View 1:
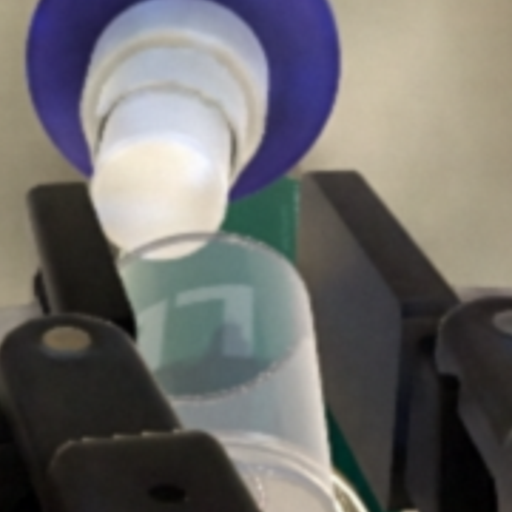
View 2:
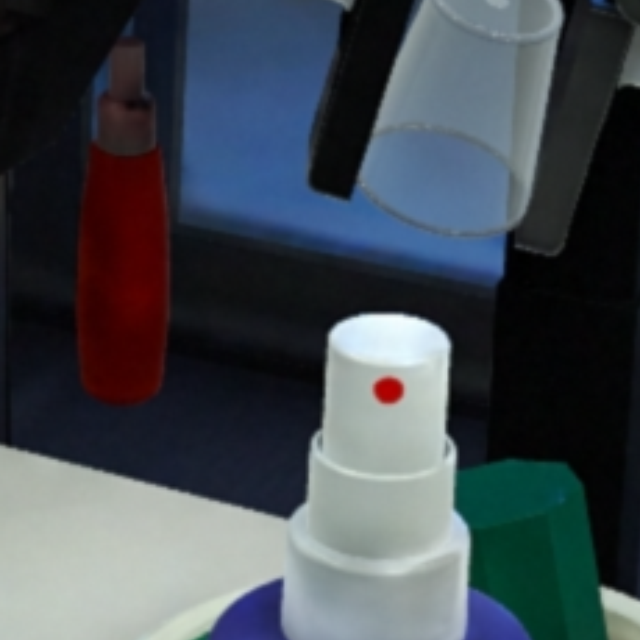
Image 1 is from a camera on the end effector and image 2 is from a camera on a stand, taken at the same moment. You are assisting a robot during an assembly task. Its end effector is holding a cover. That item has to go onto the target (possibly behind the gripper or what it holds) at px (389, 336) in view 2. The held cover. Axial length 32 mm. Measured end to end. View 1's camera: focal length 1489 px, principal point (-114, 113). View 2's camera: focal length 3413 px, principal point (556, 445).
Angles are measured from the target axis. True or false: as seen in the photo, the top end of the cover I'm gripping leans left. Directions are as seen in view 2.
False
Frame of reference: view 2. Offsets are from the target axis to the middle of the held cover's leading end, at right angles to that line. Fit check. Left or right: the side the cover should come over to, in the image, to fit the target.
Left
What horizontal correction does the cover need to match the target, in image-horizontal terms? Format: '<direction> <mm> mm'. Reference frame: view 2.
left 5.9 mm
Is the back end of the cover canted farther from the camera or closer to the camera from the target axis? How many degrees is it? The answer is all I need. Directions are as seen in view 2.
12.7° closer
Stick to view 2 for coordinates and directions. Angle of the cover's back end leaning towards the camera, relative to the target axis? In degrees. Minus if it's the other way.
12.7
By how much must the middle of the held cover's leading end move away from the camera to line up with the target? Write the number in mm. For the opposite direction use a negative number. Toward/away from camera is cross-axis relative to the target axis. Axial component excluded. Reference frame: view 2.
2.6
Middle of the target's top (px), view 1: (156, 201)
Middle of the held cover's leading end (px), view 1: (194, 318)
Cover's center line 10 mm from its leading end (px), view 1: (207, 380)
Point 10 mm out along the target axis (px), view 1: (151, 235)
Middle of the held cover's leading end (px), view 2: (440, 182)
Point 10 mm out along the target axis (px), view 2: (393, 273)
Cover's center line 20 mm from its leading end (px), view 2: (476, 67)
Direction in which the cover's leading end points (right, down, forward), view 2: [-0.27, 0.75, 0.61]
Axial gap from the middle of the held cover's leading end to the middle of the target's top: 25.6 mm
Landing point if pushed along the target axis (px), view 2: (429, 346)
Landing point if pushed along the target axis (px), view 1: (202, 222)
